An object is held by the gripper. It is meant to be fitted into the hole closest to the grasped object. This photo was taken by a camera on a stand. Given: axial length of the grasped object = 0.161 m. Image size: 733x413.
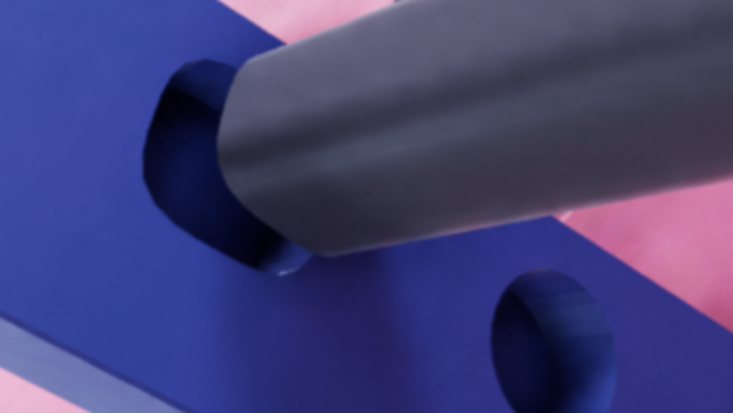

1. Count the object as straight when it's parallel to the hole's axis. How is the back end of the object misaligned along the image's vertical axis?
Tilted down
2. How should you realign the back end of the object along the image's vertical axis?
Tilt it up
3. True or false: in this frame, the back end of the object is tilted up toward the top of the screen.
False
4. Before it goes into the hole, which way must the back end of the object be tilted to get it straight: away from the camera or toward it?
The back end must be tilted 8° toward the camera.
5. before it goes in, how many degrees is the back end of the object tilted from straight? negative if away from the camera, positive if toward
-8°
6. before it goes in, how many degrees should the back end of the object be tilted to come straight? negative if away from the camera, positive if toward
+8°
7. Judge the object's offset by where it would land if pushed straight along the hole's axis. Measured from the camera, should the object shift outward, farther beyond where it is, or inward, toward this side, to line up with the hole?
Inward
